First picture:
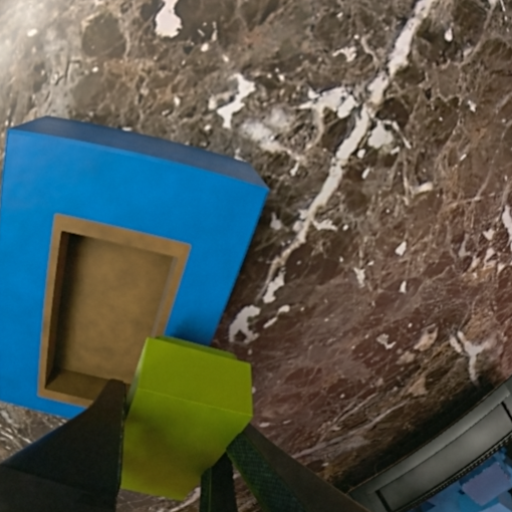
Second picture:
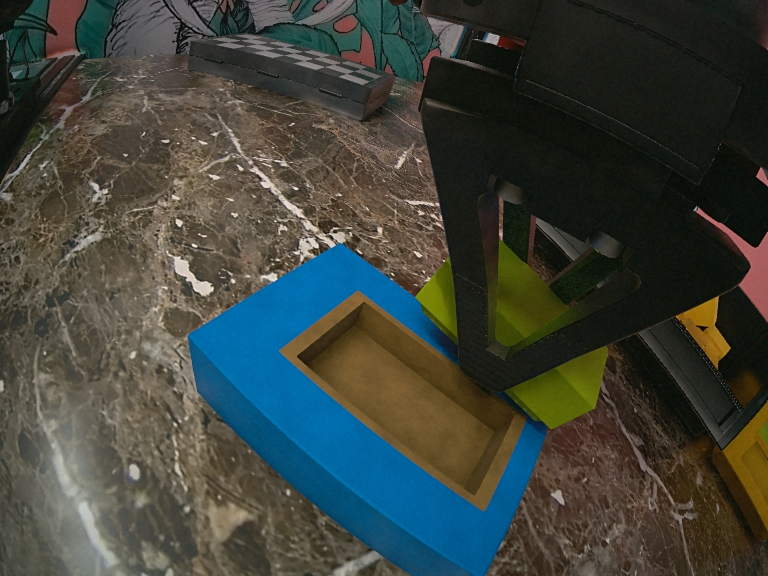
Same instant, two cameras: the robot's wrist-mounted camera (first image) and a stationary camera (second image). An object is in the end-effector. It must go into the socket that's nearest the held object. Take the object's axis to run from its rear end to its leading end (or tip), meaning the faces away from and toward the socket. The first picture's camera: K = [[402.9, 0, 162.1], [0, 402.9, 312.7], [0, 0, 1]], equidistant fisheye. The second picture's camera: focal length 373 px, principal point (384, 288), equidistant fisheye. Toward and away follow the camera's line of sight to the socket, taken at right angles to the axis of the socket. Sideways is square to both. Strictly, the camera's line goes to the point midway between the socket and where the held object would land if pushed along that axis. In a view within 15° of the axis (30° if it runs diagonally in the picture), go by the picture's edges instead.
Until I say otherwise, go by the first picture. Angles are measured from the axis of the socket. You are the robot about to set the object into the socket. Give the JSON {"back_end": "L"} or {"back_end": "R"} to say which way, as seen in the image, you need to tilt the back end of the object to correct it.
{"back_end": "R"}
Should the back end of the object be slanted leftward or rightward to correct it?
It should be slanted rightward.
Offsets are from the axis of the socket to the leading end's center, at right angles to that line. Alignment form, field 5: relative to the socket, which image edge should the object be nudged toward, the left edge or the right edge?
Left edge
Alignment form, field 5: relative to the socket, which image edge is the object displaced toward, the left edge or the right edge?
Right edge
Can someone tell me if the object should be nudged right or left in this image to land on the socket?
It should be nudged left.
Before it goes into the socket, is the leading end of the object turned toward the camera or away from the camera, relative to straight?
toward
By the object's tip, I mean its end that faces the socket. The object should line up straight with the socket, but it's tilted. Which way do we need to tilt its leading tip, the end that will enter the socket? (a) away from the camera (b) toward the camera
a
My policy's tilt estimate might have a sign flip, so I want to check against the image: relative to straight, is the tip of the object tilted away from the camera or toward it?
The tip is tilted toward the camera.
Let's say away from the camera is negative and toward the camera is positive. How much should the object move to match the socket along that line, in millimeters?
+16.3 mm
